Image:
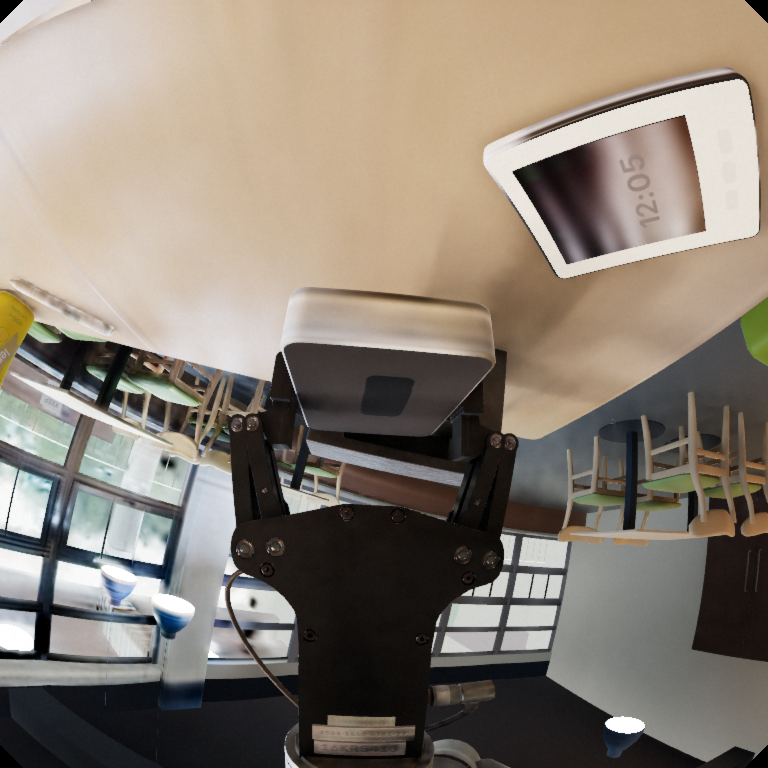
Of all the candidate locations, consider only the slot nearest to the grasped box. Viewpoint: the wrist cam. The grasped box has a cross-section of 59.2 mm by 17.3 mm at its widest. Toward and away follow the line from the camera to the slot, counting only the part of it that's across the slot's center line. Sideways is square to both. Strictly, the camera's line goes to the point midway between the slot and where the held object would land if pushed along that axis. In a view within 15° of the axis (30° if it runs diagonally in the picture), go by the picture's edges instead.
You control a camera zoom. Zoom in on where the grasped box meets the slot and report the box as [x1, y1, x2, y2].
[160, 260, 520, 620]
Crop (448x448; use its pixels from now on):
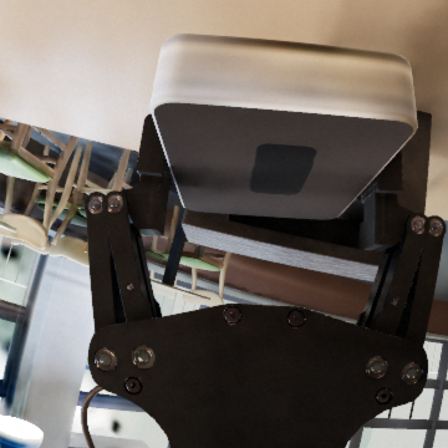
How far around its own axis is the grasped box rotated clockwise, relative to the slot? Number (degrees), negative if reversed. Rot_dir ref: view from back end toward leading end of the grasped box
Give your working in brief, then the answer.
Across its leading end, its midline runs from [192, 190] to [329, 199]
Matched to the slot, that would run from [194, 179] to [328, 210]
So it's rolled about 9° anticlockwise
Final answer: -9
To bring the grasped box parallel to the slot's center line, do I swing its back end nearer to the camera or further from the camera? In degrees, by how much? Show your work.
Leading end at [261, 195]
50 mm back along its center line: [273, 144]
If it were straight, that would be at [277, 147]
The difference has a component of 0.7 px further from the camera
At about 3.23 px/mm, that's 0.7 / 3.23 = 0.2 mm
Its back end leans asin(0.2 / 50) = 0° that way
Final answer: 0°
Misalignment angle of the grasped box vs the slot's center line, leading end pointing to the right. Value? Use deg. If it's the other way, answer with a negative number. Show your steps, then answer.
Leading end at [261, 195]
50 mm back along its center line: [273, 144]
If it were straight, that would be at [277, 147]
The difference has a component of 4.7 px to the left
At about 3.49 px/mm, that's 4.7 / 3.49 = 1.3 mm
Its back end leans asin(1.3 / 50) = 1° that way, so its leading end points to the right
Final answer: +1
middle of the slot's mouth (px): [308, 212]
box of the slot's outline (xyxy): [225, 171, 384, 252]
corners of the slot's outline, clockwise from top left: [237, 171], [384, 205], [378, 252], [225, 219]
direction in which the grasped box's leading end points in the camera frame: [-0.11, 0.37, 0.92]
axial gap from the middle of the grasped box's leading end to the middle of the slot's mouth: 2.7 mm
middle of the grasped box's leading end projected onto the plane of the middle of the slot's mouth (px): [260, 197]
